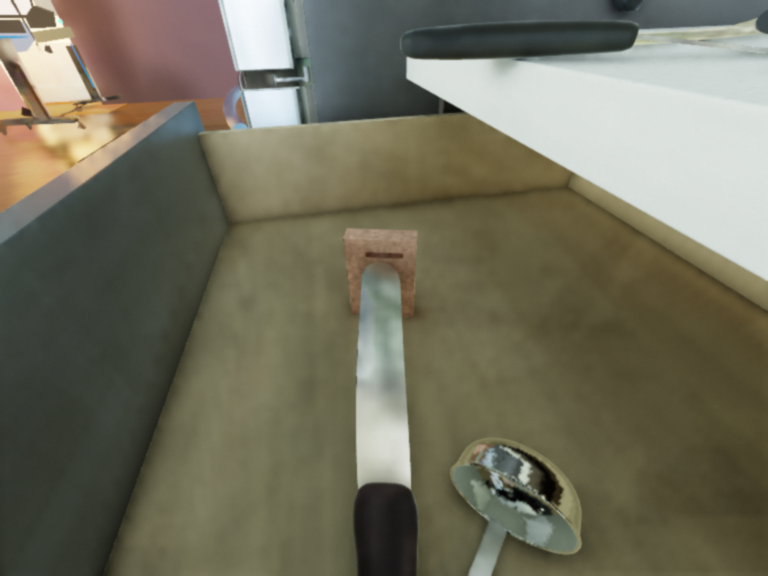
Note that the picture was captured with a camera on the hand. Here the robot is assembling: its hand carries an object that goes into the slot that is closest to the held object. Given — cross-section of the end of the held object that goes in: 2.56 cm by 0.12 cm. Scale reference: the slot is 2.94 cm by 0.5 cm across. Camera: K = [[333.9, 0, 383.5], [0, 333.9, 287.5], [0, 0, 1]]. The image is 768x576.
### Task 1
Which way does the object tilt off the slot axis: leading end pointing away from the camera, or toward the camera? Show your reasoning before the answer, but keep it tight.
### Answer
Leading end at (381, 262)
50 mm back along its center line: (381, 313)
If it were straight, that would be at (372, 306)
The difference has a component of 6.1 px away from the camera
At about 1.11 px/mm, that's 6.1 / 1.11 = 5.5 mm
Its rear end leans asin(5.5 / 50) = 6° that way, so its leading end points toward the camera
=> Toward
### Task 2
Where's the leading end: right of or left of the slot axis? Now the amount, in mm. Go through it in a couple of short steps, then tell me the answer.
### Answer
Leading end at (381, 262), slot at (384, 255)
Gap along the axis ≈ 3.2 mm
Pushed straight in, it lands at (381, 260)
Its miss has a component of 1.7 px left
Scale that way ≈ 1.3 px/mm
Offset = 1.7 / 1.3 = 1.3 mm
=> Left, 1.3 mm
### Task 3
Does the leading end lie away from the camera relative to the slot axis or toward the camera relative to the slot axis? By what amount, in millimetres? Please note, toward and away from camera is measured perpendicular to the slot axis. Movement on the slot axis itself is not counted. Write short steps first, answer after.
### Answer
Leading end at (381, 262), slot at (384, 255)
Gap along the axis ≈ 3.2 mm
Pushed straight in, it lands at (381, 260)
Its miss has a component of 5.3 px away from the camera
Scale that way ≈ 1.08 px/mm
Offset = 5.3 / 1.08 = 4.9 mm
=> Away, 4.9 mm
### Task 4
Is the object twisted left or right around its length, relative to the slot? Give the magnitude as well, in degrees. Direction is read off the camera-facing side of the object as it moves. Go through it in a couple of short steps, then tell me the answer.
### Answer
Across its leading end, its midline runs from (373, 261) to (388, 263)
Matched to the slot, that would run from (373, 263) to (388, 262)
So it's rolled about 13° right
=> Right, 13°
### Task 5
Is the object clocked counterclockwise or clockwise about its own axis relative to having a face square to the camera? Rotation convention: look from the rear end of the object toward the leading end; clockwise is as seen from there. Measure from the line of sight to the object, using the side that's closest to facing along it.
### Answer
Clockwise
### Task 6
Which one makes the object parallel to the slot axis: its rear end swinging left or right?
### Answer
Left
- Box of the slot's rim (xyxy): [365, 252, 403, 258]
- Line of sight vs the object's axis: 42°
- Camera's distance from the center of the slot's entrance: 25.6 cm
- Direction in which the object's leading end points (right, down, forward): [-0.01, -0.73, 0.69]
